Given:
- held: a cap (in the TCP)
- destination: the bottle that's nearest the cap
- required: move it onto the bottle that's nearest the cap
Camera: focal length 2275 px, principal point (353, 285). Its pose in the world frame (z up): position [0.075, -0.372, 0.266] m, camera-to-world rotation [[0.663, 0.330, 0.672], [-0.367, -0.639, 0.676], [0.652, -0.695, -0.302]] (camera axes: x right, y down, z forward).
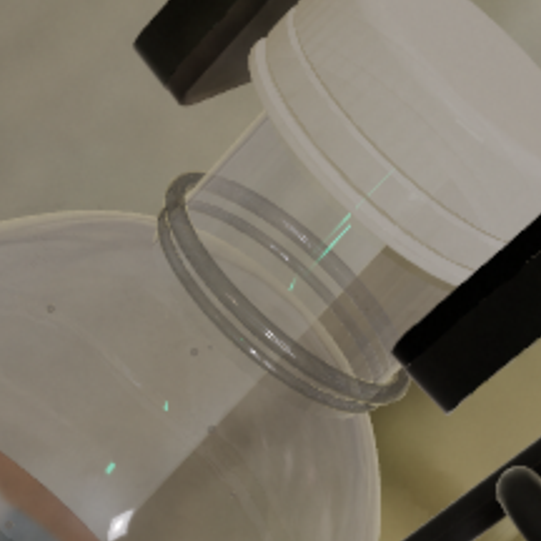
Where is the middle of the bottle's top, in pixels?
(295, 277)

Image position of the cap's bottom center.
(380, 164)

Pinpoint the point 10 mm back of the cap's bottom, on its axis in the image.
(461, 80)

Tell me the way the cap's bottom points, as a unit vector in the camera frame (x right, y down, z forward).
[-0.66, 0.66, 0.35]

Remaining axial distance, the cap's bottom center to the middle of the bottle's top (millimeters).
16.3 mm

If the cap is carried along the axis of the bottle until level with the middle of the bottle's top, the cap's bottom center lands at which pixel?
(254, 301)

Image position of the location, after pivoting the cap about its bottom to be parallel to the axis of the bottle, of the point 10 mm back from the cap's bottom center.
(460, 77)

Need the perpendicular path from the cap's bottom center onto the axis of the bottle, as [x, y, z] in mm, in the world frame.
[9.2, 7.9, 0.0]

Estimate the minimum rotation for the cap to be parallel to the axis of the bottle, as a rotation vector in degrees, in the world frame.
[-3, 1, 0]

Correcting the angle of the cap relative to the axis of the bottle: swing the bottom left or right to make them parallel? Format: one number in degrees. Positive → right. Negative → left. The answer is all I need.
1

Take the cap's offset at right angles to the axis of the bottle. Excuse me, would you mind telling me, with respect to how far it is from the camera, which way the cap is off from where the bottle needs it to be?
Too near the camera

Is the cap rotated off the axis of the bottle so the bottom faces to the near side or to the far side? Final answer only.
far side

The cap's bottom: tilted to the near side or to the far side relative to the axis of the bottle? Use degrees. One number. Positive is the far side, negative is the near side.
3

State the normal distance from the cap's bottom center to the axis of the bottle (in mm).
12.2 mm
